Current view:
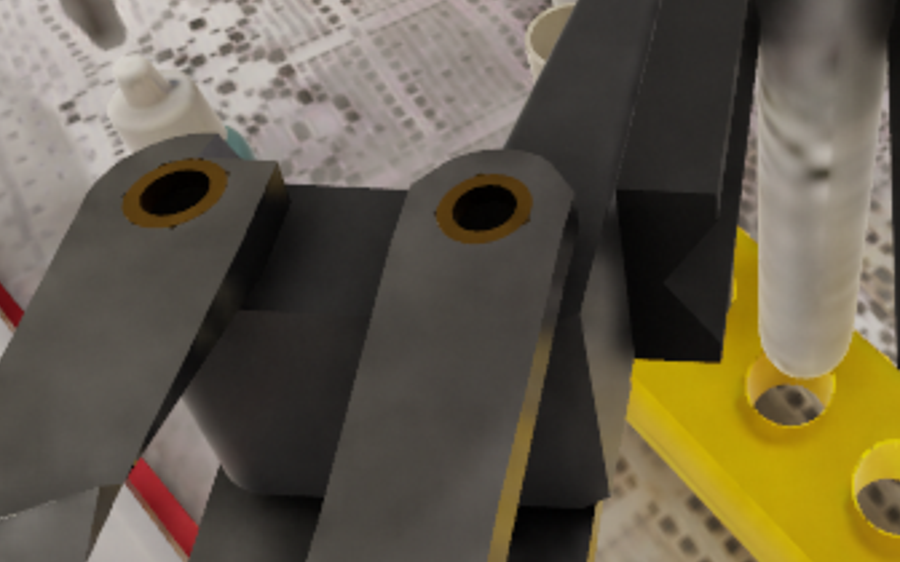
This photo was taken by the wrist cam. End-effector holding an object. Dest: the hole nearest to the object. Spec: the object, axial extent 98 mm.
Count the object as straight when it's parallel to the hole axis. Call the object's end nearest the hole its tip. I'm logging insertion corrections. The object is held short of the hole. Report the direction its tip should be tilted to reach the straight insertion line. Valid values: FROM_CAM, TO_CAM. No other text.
FROM_CAM
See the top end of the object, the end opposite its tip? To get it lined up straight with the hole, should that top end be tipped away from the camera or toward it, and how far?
Toward the camera, 4 degrees.
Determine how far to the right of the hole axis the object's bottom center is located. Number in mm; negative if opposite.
2
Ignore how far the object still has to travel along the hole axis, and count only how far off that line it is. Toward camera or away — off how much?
2 mm toward the camera.
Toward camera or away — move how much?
2 mm away from the camera.
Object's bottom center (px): (805, 347)
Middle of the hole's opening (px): (790, 383)
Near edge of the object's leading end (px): (802, 382)
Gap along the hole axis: 20 mm
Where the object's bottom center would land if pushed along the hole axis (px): (800, 396)
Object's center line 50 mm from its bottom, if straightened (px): (819, 177)
